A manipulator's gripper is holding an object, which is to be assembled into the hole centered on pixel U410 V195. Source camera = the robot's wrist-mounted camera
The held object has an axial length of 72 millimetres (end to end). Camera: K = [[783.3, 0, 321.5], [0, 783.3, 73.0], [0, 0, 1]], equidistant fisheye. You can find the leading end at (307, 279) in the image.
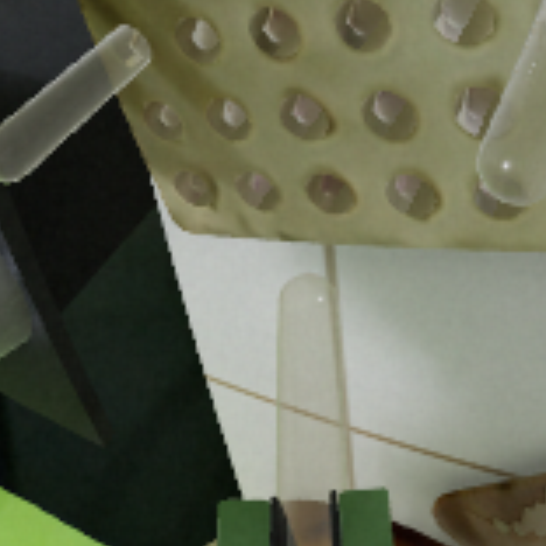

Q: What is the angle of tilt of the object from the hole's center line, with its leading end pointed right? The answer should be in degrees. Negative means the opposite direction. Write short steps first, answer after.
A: Leading end at (307, 279)
50 mm back along its center line: (312, 525)
If it were straight, that would be at (172, 490)
The difference has a component of 137.5 px right
At about 6.43 px/mm, that's 137.5 / 6.43 = 21.4 mm
Its rear end leans asin(21.4 / 50) = 25° that way, so its leading end points left
Final answer: -25
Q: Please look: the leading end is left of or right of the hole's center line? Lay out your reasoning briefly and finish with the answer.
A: Leading end at (307, 279), hole at (410, 195)
Gap along the axis ≈ 35.6 mm
Pushed straight in, it lands at (374, 168)
Its miss has a component of 44.1 px left
Scale that way ≈ 4.46 px/mm
Offset = 44.1 / 4.46 = 9.9 mm
Final answer: Left
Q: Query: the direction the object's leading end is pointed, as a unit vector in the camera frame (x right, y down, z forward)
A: [-0.03, -0.60, 0.80]
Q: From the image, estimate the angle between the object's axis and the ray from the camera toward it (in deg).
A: 52°
